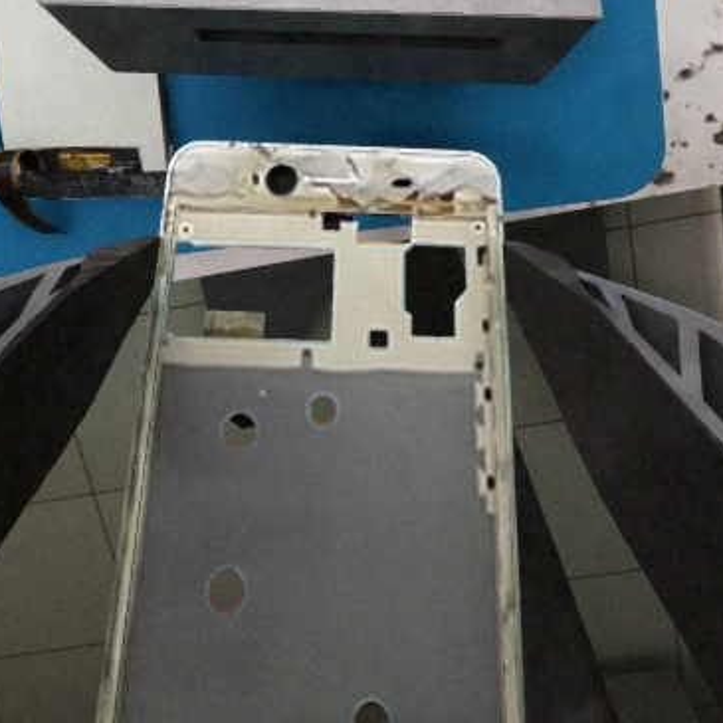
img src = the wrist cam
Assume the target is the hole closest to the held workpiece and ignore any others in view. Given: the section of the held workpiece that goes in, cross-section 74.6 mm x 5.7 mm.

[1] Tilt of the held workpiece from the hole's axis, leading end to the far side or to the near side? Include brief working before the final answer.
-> If it were straight, the held workpiece would be seen about 76° from end-on
It's seen about 79° from end-on
Its rear end leans 79 - 76 = 3° to the far side, so its leading end points to the near side
So: near side
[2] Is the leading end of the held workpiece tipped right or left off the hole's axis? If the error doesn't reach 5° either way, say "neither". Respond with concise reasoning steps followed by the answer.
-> Leading end at (336, 147)
50 mm back along its center line: (326, 389)
If it were straight, that would be at (326, 391)
The difference has a component of 0.0 px right
At about 4.95 px/mm, that's 0.0 / 4.95 = 0.0 mm
Its rear end leans asin(0.0 / 50) = 0° that way
So: neither
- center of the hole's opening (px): (349, 39)
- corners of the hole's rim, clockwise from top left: (193, 28), (509, 37), (500, 50), (200, 41)
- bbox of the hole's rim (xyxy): [193, 28, 509, 50]
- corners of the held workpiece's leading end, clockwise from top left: (186, 138), (486, 151), (479, 155), (192, 143)
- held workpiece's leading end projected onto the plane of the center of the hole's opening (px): (340, 40)
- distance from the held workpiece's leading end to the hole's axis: 2.4 mm
